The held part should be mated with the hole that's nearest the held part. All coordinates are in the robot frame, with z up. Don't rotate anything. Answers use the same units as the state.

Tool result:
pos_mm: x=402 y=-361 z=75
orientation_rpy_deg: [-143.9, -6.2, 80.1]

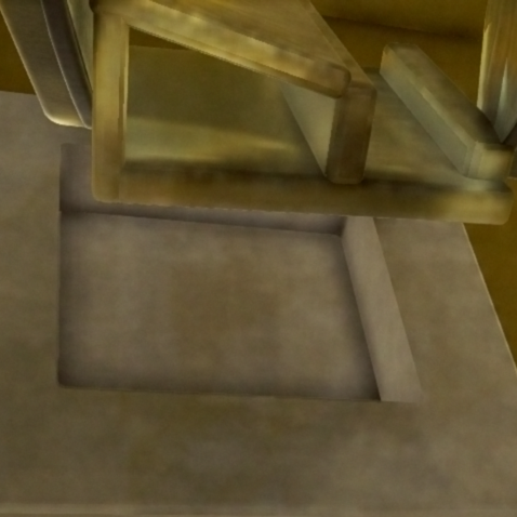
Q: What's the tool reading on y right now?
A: -361 mm
